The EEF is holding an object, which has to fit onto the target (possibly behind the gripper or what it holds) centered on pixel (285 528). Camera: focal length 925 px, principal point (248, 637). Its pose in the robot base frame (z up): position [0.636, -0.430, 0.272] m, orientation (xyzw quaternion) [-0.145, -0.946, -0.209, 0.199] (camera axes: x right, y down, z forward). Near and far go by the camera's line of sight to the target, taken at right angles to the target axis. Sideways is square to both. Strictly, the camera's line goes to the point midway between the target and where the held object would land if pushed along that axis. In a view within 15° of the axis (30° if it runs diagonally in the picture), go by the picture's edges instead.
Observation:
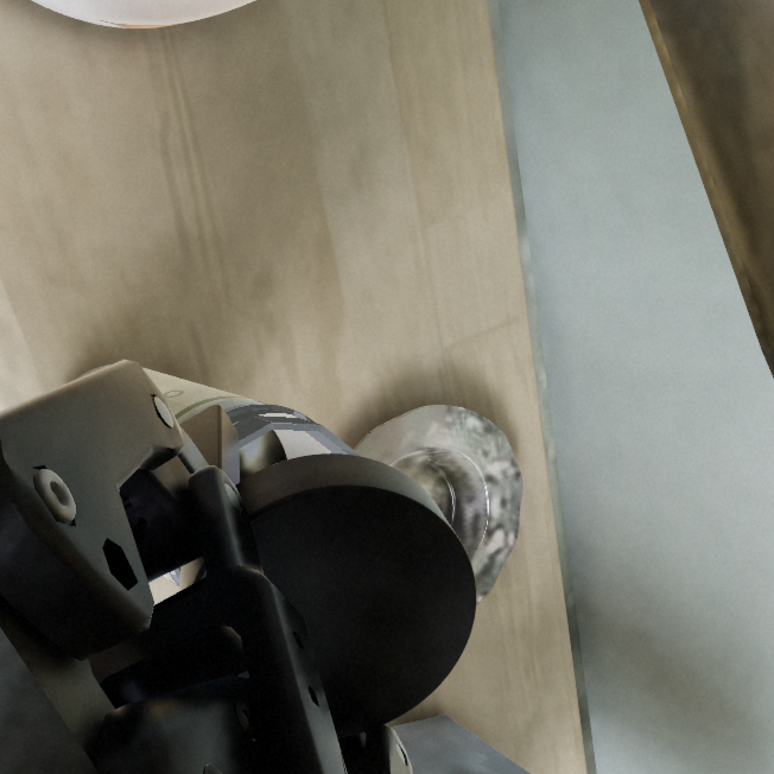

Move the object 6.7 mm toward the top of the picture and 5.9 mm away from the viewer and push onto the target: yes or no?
No. Swing the object's rear end 19 degrees toward the top of the picture and 11 degrees away from the viewer, pivoting on its leading end. Then make that move, and guide it straight on.
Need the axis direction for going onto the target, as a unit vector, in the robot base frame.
[0.00, 0.00, -1.00]
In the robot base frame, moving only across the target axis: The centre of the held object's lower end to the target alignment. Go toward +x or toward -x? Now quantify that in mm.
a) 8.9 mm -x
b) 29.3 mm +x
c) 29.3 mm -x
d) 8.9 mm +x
a
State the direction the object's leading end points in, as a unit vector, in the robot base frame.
[-0.36, -0.11, -0.93]
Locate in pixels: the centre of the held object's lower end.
(317, 585)
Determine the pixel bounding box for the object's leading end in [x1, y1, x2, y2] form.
[178, 452, 453, 697]
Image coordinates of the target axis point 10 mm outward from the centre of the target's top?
(309, 539)
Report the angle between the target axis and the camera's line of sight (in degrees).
32 degrees
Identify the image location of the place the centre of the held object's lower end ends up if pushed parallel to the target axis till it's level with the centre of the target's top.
(248, 545)
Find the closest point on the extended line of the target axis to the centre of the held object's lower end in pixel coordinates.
(358, 565)
